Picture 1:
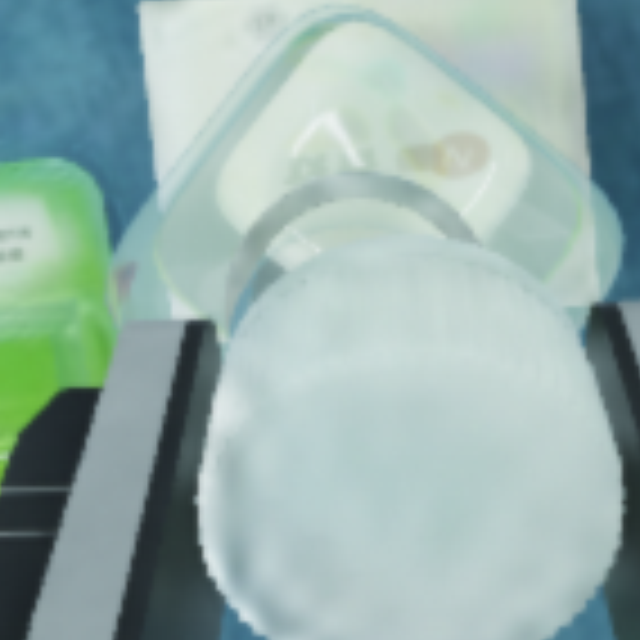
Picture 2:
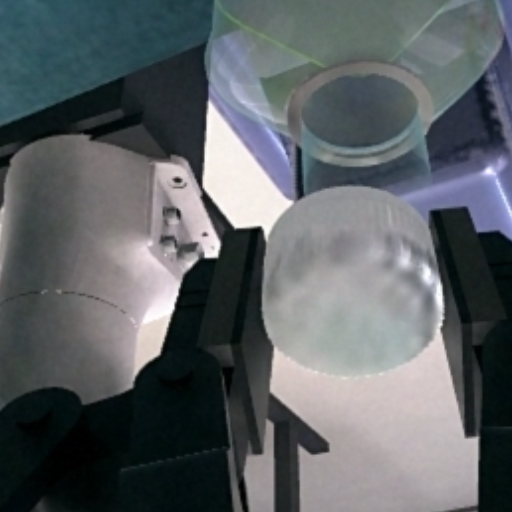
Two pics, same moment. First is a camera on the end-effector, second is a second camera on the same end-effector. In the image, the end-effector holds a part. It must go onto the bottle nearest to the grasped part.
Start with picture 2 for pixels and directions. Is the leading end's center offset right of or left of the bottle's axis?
Left
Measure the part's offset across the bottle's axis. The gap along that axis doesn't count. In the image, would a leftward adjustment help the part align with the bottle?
No
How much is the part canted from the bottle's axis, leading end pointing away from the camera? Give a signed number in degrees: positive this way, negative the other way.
16
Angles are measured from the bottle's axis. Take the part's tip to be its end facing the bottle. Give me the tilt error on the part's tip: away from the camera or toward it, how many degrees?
Away from the camera, 16°
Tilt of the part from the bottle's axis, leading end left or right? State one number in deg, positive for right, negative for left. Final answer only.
1
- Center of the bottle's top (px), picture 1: (360, 308)
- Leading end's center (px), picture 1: (405, 398)
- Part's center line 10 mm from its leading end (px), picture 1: (409, 469)
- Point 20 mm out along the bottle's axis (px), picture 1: (355, 356)
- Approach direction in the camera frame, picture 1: [-0.01, -0.17, 0.98]
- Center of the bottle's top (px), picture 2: (360, 118)
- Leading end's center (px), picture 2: (349, 254)
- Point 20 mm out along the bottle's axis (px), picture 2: (367, 189)
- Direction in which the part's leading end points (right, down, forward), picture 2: [-0.01, -0.58, 0.82]
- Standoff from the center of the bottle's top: 35.1 mm
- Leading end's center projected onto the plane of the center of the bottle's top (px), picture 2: (338, 122)
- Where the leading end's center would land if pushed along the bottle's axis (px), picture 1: (401, 302)
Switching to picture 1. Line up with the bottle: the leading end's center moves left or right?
Left
